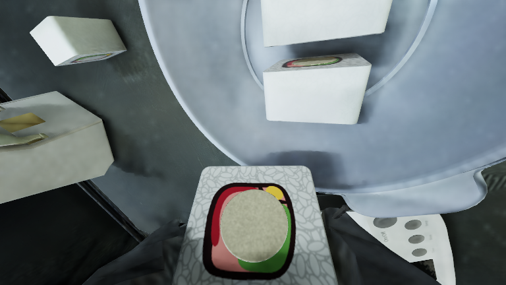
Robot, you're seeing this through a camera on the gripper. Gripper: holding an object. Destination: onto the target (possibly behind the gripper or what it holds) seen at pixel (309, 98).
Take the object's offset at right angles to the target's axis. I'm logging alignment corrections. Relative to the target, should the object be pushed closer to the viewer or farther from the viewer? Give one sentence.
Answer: It should be pushed closer to the viewer.

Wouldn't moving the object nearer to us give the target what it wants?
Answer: Yes

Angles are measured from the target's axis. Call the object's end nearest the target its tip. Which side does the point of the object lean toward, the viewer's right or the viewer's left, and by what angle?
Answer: The viewer's left, 21°

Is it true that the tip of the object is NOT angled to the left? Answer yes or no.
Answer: no

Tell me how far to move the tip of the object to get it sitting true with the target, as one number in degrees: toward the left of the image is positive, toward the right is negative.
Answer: -21°

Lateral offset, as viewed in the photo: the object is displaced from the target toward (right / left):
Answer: Left

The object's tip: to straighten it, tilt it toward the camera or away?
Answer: Away, by 6°.

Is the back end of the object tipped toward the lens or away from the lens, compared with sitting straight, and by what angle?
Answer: Away from the lens, 6°

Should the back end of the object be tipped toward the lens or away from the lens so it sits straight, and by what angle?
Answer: Toward the lens, 6°
